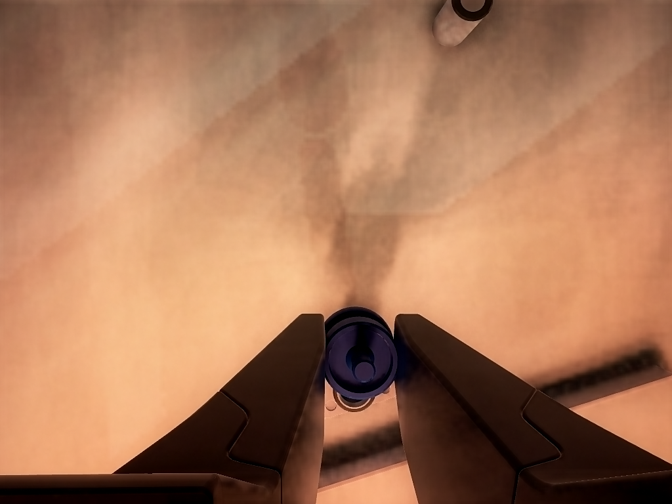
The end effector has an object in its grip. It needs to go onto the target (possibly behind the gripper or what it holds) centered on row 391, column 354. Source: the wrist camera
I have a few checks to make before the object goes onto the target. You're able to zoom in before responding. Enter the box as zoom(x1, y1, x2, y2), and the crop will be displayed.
zoom(240, 220, 480, 460)
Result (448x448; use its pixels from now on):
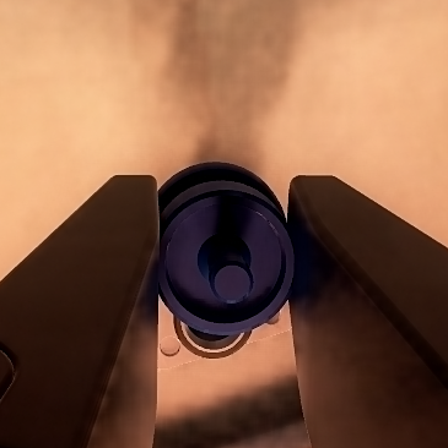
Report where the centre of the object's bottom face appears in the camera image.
[214, 230]
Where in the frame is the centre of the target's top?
[214, 320]
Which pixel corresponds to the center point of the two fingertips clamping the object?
[211, 228]
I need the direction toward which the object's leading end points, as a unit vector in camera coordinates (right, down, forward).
[-0.04, -0.05, 1.00]
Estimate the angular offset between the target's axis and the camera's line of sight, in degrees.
17°
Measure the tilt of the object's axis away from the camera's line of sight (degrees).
12°
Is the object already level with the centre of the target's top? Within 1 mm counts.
yes
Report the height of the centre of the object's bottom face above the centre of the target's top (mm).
1 mm
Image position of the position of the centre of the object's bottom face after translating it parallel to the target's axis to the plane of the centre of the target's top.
[213, 229]
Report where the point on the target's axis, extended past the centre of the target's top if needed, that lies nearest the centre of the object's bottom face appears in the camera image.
[214, 322]
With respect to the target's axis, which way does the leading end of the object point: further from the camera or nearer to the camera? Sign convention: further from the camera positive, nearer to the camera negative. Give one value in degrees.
1
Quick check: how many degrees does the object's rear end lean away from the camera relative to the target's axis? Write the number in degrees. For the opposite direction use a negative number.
-1
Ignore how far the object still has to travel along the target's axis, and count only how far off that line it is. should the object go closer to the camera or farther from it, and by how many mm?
farther from the camera, 9 mm
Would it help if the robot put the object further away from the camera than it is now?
Yes
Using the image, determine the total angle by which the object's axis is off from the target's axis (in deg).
1°
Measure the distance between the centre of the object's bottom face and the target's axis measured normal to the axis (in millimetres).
10 mm
